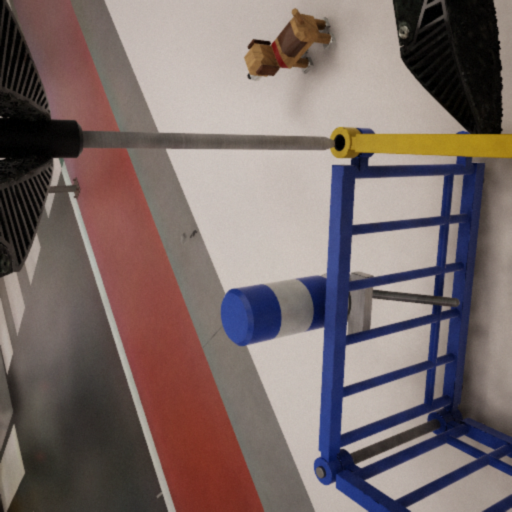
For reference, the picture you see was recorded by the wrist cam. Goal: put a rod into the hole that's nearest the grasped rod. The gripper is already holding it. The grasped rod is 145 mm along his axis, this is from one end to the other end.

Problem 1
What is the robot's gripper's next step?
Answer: Tilt the rod's tail end 5 degrees closer to the camera, pivoting on its leading end. Move the rod 2.3 mm farther from the camera. Then push it straight in.
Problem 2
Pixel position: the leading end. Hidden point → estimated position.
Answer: (332, 143)
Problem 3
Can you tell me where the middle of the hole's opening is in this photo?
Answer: (339, 142)
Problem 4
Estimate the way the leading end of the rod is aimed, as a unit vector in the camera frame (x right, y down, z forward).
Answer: [0.87, -0.08, 0.48]
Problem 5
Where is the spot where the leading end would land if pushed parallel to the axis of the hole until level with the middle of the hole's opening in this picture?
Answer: (342, 143)
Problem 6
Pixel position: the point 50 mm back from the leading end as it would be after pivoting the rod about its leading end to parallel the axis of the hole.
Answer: (238, 142)
